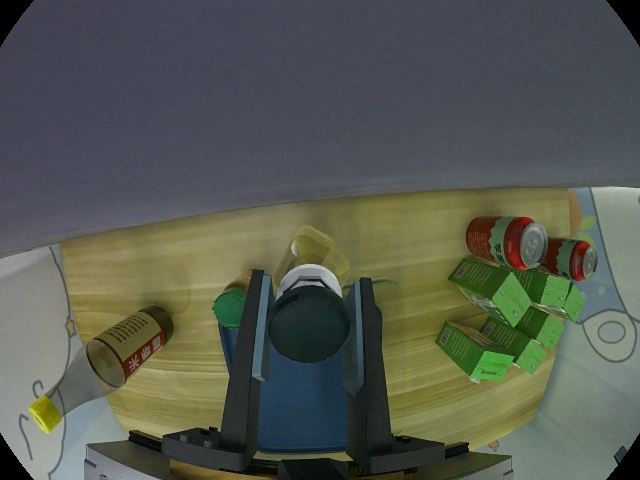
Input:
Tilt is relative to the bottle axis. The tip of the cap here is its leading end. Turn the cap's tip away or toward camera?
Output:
away
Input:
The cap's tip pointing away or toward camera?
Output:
toward
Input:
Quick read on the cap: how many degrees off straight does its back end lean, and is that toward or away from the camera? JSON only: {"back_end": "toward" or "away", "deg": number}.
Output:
{"back_end": "away", "deg": 3.8}
